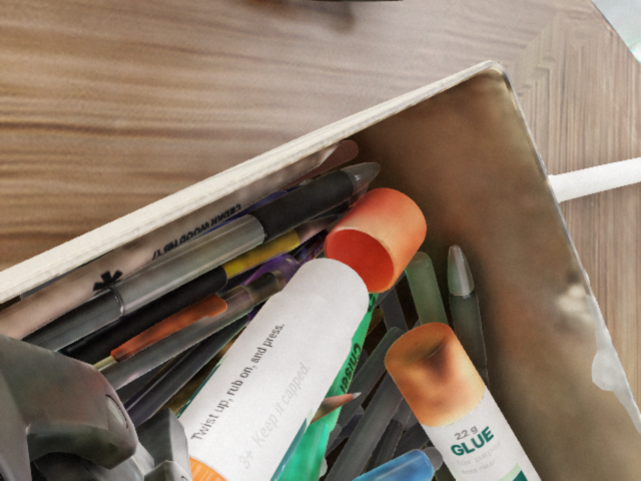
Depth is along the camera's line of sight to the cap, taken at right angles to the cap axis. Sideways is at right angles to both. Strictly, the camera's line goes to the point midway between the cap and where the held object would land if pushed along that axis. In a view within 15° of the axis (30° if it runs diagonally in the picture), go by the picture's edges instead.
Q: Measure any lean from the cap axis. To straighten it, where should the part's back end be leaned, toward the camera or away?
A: It should be leaned away from the camera.
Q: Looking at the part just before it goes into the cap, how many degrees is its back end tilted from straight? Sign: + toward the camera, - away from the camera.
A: +10°
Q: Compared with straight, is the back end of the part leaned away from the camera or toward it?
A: Toward the camera
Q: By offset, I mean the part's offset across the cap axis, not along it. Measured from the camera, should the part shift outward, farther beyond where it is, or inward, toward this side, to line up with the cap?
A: Outward
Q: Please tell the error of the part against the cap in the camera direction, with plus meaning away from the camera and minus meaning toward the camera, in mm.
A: -5.3 mm
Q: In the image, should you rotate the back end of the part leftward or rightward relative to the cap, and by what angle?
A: Leftward, 3°
